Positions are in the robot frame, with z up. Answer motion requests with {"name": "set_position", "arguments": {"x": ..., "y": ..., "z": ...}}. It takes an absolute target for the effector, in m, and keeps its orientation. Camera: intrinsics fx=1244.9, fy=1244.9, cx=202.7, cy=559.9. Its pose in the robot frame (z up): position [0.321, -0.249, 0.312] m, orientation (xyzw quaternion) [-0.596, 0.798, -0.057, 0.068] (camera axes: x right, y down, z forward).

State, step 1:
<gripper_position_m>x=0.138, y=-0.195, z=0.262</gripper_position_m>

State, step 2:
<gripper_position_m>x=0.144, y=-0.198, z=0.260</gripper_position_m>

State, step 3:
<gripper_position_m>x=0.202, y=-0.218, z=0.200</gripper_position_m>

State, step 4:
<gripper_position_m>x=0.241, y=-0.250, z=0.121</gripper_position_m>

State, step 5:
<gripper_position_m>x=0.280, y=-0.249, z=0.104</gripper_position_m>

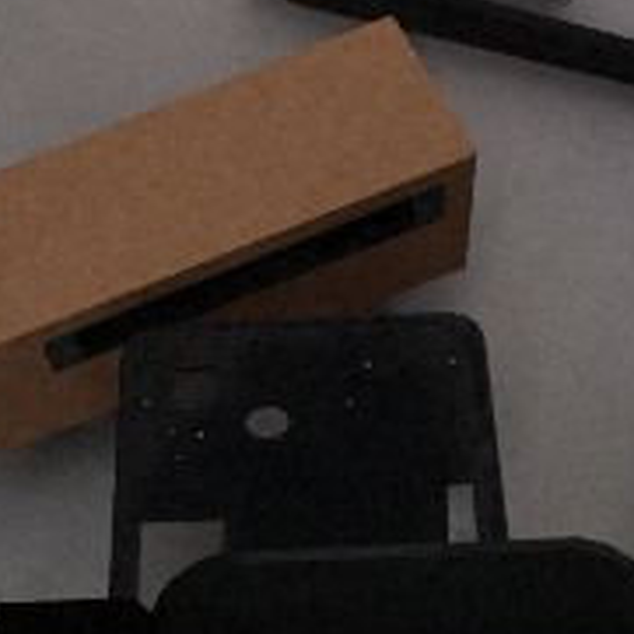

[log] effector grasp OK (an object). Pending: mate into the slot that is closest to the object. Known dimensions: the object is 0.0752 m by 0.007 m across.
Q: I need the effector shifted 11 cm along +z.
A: {"name": "set_position", "arguments": {"x": 0.280, "y": -0.249, "z": 0.214}}
